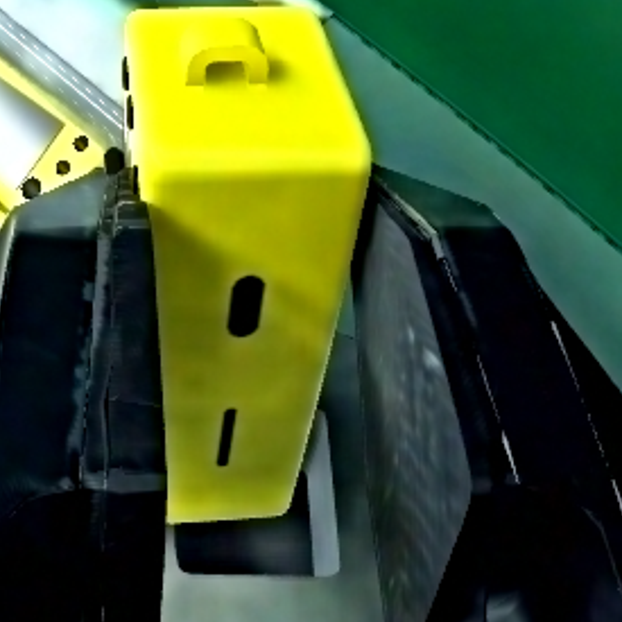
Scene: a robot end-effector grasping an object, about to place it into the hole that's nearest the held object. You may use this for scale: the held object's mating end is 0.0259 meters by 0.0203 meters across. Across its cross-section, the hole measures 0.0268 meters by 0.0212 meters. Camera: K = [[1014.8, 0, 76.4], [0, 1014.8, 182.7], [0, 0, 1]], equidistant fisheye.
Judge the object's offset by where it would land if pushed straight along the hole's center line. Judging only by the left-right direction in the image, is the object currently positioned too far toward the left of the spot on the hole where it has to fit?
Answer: Yes
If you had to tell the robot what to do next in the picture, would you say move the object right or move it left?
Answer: I'd say move it right.
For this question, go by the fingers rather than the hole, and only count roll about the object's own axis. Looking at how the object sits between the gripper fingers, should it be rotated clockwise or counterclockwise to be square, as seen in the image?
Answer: Clockwise
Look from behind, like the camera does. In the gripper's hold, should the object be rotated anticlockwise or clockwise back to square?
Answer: It should be rotated clockwise by 5.3 degrees.
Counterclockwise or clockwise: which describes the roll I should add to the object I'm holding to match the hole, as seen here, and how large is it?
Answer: Clockwise, 5.8°.
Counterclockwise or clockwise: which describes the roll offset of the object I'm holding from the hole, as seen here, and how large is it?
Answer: Counterclockwise, 5.8°.
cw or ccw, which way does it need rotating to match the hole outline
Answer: cw
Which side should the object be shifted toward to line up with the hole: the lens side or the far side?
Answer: the lens side
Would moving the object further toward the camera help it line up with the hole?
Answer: Yes
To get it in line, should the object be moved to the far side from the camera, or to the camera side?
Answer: To the camera side, 4.0 mm.
